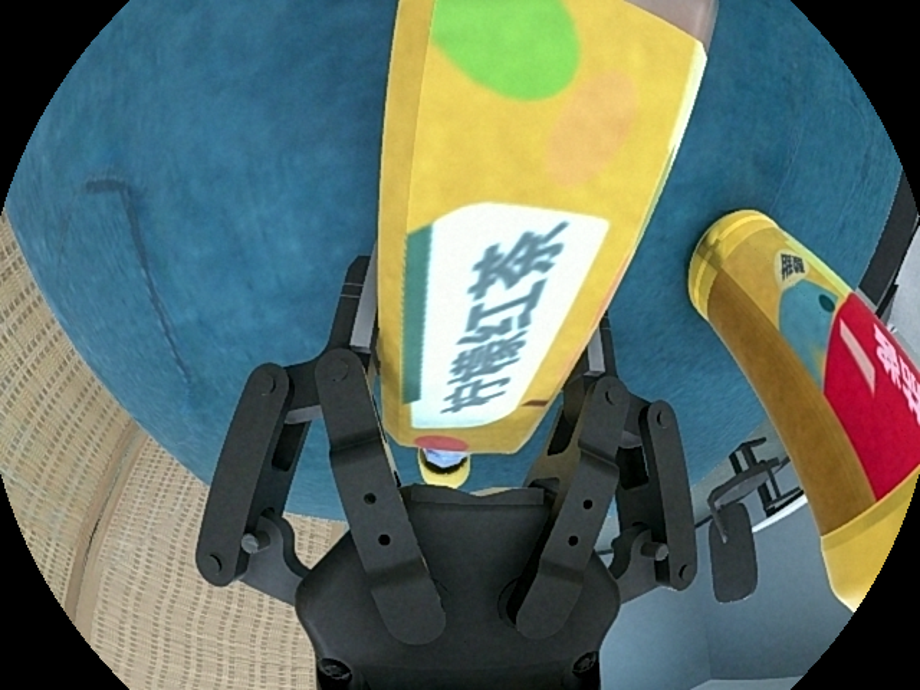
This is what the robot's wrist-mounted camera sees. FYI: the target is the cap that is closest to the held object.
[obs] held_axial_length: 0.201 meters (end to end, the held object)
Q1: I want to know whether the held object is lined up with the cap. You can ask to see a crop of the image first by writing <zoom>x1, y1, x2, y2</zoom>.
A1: <zoom>350, 360, 520, 530</zoom>
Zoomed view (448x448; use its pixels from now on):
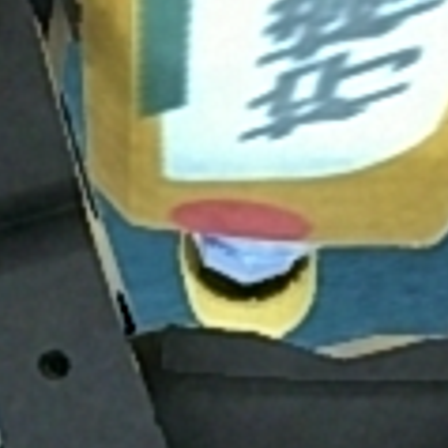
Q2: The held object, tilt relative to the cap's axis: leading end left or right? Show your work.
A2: Leading end at (248, 231)
50 mm back along its center line: (283, 90)
If it were straight, that would be at (236, 78)
The difference has a component of 45.6 px right
At about 6.25 px/mm, that's 45.6 / 6.25 = 7.3 mm
Its back end leans asin(7.3 / 50) = 8° that way, so its leading end points left
=> Left
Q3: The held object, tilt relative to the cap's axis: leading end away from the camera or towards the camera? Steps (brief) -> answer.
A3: Leading end at (248, 231)
50 mm back along its center line: (283, 90)
If it were straight, that would be at (236, 78)
The difference has a component of 13.1 px towards the camera
At about 4.84 px/mm, that's 13.1 / 4.84 = 2.7 mm
Its back end leans asin(2.7 / 50) = 3° that way, so its leading end points away from the camera
=> Away
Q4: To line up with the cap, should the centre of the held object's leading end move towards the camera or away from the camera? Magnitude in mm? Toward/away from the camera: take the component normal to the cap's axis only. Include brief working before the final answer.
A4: Leading end at (248, 231), cap at (247, 244)
Gap along the axis ≈ 4.6 mm
Pushed straight in, it lands at (248, 242)
Its miss has a component of 2.4 px away from the camera
Scale that way ≈ 4.11 px/mm
Offset = 2.4 / 4.11 = 0.6 mm
=> 0.6 mm towards
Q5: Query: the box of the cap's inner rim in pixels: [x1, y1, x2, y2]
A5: [187, 195, 307, 297]
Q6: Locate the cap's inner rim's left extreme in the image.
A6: (186, 248)
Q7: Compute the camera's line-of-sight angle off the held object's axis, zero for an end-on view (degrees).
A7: 28
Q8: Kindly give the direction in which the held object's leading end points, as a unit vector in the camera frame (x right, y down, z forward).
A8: [-0.15, 0.70, 0.70]
